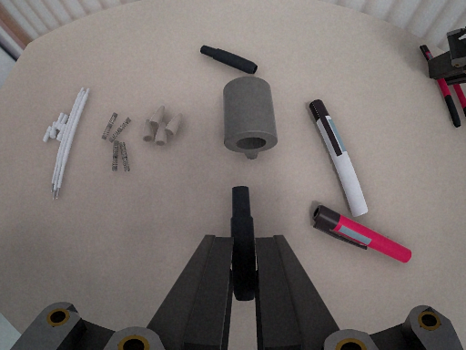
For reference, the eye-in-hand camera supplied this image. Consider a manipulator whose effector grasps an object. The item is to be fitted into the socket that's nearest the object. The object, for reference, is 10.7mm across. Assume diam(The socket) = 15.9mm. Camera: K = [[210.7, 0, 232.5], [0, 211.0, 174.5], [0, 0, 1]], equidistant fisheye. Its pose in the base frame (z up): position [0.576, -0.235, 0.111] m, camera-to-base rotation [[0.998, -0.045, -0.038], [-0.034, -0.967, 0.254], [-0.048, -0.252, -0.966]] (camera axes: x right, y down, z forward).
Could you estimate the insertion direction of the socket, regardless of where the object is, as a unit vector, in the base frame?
[0.00, 1.00, 0.00]
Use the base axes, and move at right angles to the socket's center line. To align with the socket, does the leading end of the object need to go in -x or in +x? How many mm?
6.6 mm +x
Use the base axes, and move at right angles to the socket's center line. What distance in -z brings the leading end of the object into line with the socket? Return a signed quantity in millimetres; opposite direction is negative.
5.9
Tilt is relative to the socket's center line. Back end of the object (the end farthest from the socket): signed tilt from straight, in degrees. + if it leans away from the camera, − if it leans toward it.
-4°
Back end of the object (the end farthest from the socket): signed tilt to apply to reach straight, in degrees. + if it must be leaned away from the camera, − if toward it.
4°
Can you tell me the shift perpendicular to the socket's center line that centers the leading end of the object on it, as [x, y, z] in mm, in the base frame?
[6.6, 0.0, -5.9]
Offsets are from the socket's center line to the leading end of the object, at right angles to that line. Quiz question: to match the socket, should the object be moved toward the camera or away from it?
Away from it
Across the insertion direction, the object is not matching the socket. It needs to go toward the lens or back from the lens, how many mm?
Back from the lens, 6.0 mm.
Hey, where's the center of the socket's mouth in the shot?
(251, 143)
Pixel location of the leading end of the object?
(240, 188)
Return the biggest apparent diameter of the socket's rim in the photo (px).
31
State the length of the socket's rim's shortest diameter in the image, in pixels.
12
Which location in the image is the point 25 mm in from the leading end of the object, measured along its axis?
(242, 243)
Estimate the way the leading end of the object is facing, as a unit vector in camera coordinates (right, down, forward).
[-0.04, -0.95, 0.32]
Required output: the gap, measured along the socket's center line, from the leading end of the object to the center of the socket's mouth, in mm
24.5
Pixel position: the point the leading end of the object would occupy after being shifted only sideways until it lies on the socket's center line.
(253, 190)
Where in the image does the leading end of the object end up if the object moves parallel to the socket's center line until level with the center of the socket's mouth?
(238, 139)
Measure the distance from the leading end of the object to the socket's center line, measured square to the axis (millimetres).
8.8
